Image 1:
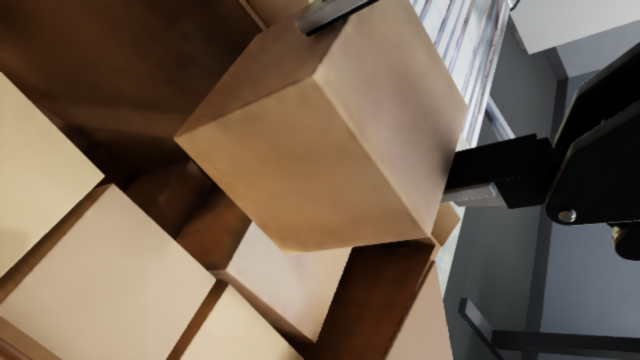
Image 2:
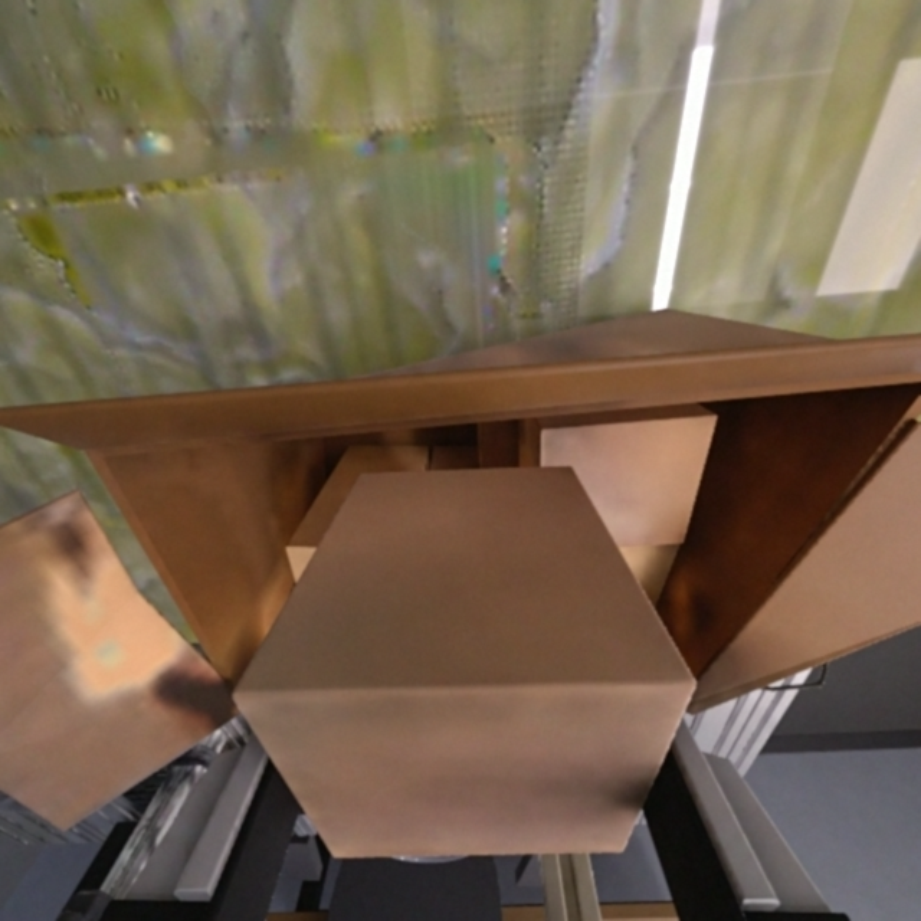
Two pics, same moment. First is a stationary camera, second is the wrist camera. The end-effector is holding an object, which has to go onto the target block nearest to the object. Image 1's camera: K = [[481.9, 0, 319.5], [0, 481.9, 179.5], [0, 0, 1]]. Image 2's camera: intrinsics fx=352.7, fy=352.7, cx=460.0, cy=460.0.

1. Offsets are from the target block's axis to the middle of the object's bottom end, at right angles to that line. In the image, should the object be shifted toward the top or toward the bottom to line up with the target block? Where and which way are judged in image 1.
Toward the bottom

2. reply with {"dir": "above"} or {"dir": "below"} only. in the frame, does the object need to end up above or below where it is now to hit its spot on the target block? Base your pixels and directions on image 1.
{"dir": "below"}

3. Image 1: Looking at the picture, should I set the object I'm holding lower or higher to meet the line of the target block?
lower

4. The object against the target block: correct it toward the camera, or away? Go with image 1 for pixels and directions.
away

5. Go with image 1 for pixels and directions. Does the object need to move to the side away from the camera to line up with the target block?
Yes

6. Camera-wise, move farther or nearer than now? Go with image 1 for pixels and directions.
Farther
